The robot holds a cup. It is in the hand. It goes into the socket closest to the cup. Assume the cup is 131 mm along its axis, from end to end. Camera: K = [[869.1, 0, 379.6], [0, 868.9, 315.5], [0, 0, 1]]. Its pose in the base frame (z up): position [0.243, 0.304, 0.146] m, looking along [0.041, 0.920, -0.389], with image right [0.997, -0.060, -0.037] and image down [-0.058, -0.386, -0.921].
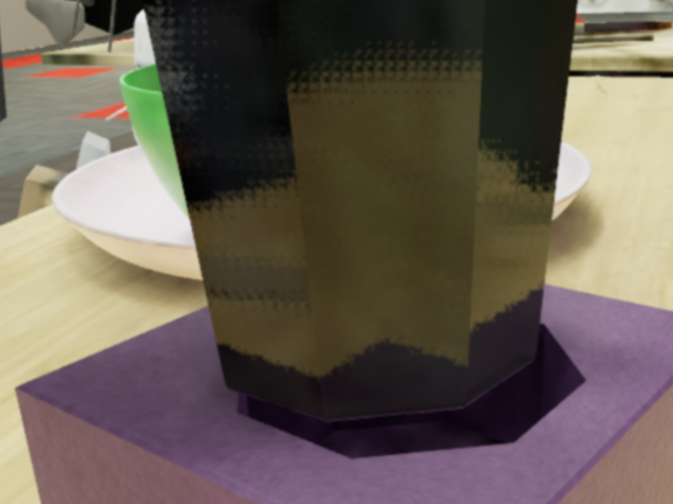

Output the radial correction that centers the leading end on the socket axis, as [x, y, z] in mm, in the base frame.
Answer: [4.8, 0.0, 0.0]
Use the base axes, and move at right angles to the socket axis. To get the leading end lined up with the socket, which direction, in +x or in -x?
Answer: +x
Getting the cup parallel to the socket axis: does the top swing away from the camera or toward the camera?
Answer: toward
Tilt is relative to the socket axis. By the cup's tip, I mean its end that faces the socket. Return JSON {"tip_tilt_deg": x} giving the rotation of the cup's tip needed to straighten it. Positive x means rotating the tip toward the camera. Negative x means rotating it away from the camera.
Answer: {"tip_tilt_deg": -3}
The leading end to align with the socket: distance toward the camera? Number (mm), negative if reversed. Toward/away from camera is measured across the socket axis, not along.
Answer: 0
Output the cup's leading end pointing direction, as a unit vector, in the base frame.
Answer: [0.01, -0.06, -1.00]
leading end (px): (376, 355)
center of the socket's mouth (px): (404, 364)
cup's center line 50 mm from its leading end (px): (360, 49)
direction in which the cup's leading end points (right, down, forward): [0.05, 0.94, 0.33]
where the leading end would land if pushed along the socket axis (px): (377, 366)
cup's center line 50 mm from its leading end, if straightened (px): (363, 50)
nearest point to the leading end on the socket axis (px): (404, 353)
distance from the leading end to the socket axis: 5 mm
